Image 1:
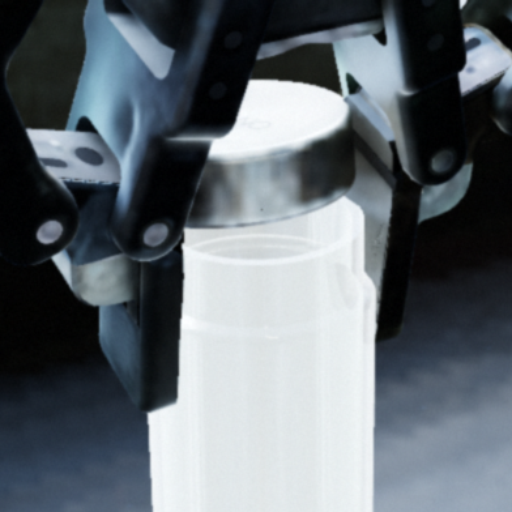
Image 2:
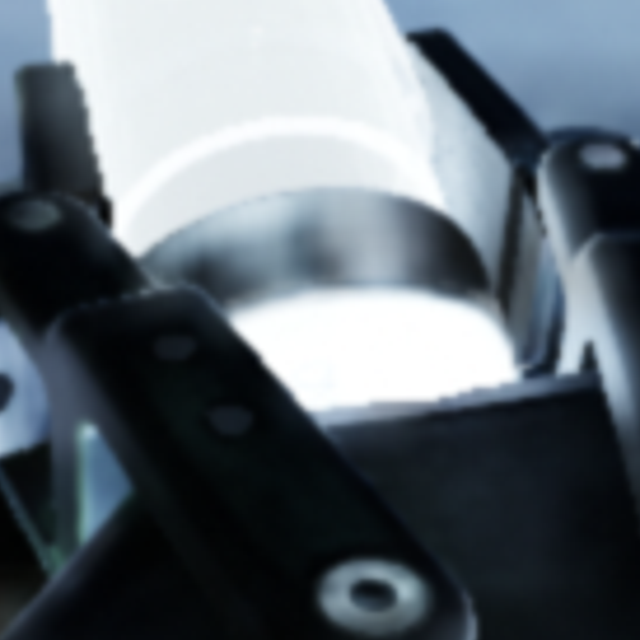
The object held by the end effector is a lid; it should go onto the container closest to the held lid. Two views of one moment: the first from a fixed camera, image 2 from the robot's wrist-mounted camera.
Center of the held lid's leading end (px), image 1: [235, 185]
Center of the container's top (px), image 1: [258, 218]
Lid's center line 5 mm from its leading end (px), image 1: [232, 159]
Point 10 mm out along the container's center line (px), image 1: [257, 167]
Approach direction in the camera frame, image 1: [-0.01, 0.89, 0.46]
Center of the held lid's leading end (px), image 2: [287, 324]
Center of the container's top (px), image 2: [273, 256]
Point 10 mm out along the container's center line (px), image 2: [288, 324]
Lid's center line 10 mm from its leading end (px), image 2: [304, 399]
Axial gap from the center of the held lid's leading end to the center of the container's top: 4.2 mm
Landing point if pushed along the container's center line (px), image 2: [281, 297]
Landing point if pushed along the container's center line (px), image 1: [235, 206]

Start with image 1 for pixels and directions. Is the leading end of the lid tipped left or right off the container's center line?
Right

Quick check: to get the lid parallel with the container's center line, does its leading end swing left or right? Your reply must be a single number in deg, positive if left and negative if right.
+4

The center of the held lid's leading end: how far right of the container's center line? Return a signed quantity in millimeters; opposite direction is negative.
-4.1

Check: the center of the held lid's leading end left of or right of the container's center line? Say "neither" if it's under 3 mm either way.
Left

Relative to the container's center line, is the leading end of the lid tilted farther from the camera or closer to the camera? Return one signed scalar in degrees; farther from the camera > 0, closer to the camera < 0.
-4

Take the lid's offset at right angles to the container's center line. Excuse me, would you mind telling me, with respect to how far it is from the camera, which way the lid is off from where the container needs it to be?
Too far from the camera

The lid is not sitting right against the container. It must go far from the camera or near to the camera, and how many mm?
Near to the camera, by 5.0 mm.

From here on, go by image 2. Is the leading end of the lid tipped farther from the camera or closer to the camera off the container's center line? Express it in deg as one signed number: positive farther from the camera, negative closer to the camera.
-6

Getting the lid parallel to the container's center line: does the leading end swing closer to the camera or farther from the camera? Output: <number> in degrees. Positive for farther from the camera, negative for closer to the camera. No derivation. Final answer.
+6
